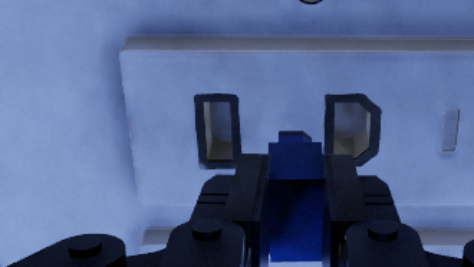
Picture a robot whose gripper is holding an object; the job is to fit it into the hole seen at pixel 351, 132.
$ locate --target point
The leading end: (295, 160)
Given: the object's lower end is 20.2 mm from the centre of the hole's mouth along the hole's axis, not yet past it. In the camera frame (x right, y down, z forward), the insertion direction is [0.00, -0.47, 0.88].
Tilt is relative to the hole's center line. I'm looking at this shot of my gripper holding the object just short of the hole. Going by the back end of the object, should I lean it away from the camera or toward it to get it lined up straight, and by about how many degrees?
Away from the camera, 5°

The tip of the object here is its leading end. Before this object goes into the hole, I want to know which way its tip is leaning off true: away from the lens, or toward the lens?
Away from the lens

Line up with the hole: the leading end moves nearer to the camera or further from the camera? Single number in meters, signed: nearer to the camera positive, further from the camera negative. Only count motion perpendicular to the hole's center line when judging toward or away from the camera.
-0.005

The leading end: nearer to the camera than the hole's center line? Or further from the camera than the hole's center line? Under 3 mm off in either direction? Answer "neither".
Nearer
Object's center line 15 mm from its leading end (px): (295, 192)
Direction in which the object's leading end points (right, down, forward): [-0.02, -0.40, 0.92]
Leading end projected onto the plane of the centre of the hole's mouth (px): (297, 119)
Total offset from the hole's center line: 0.016 m
